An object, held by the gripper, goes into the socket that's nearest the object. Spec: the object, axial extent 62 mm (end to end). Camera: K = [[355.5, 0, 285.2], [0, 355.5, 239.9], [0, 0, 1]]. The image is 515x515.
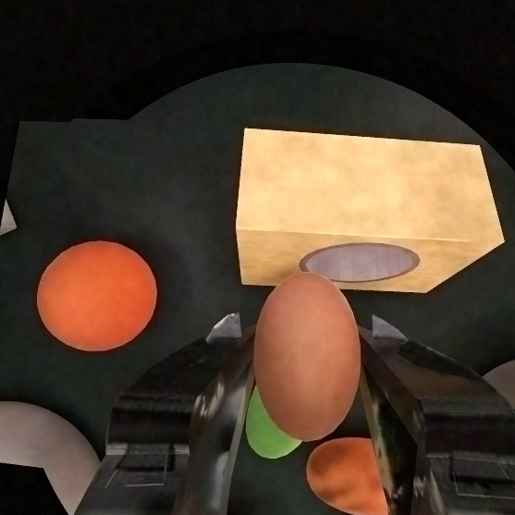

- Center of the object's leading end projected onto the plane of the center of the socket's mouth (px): [306, 266]

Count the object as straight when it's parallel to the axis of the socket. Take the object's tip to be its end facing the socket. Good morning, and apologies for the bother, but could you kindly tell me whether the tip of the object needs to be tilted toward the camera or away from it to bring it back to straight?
Toward

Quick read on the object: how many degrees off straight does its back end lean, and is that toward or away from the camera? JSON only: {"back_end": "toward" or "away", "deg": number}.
{"back_end": "toward", "deg": 6.3}
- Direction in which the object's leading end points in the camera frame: [0.03, -0.86, 0.52]
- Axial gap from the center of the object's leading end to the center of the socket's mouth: 4 mm
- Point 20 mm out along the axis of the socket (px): [361, 312]
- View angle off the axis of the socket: 69.4°
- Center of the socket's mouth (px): [358, 265]
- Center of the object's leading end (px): [306, 274]
